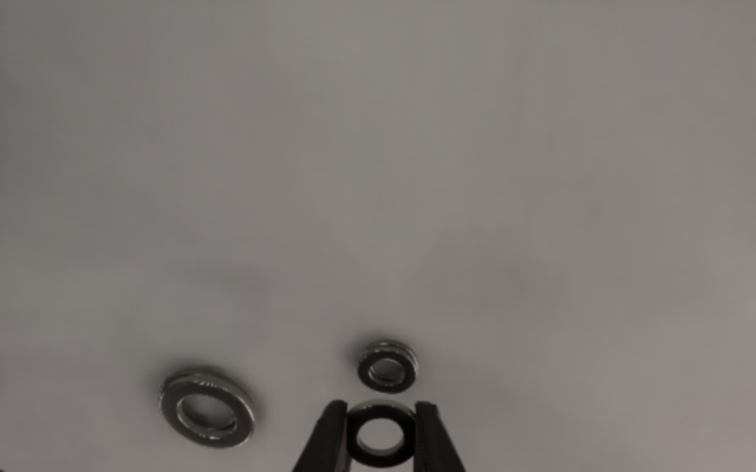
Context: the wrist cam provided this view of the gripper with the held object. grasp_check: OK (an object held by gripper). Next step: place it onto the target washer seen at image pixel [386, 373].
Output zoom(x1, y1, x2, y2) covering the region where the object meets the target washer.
zoom(270, 182, 560, 472)
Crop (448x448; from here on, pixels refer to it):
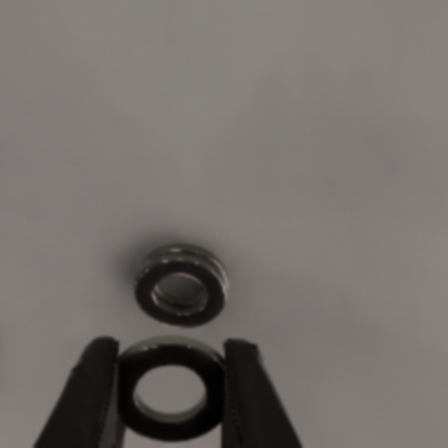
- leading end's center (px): (170, 385)
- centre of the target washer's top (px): (179, 295)
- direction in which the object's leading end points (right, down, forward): [0.01, -0.31, 0.95]
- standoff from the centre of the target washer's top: 29.6 mm
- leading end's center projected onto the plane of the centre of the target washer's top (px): (183, 255)
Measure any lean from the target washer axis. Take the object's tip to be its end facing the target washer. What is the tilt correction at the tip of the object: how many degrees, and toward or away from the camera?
8° toward the camera
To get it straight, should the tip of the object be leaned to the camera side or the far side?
Lean it 8° to the camera side.
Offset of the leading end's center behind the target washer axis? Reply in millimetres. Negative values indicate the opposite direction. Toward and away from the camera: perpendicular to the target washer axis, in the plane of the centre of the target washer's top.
-11.0
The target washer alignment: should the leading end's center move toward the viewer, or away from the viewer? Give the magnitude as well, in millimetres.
away, 11.0 mm
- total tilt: 9°
